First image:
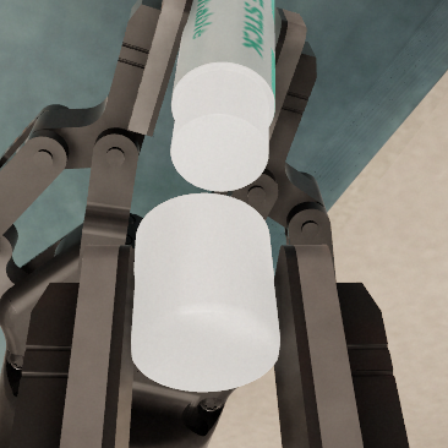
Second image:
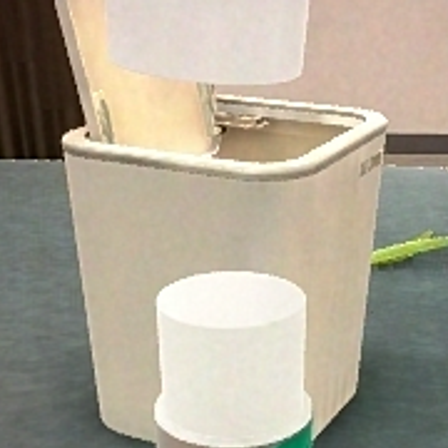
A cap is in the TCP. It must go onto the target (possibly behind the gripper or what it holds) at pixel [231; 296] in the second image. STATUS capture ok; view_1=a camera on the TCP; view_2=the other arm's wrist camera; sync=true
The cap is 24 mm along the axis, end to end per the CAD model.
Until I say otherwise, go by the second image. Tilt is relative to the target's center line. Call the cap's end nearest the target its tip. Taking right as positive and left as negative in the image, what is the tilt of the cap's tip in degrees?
-5°
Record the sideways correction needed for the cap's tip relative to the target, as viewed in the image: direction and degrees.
Right, 5°
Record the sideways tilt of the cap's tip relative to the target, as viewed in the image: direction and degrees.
Left, 5°
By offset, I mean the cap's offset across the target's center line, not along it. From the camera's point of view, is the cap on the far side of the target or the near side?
The far side
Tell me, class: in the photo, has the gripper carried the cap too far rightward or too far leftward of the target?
It has carried it too far leftward.
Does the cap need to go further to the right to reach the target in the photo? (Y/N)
Y
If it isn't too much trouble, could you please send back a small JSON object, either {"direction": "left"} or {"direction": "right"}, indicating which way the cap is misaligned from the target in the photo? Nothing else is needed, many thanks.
{"direction": "left"}
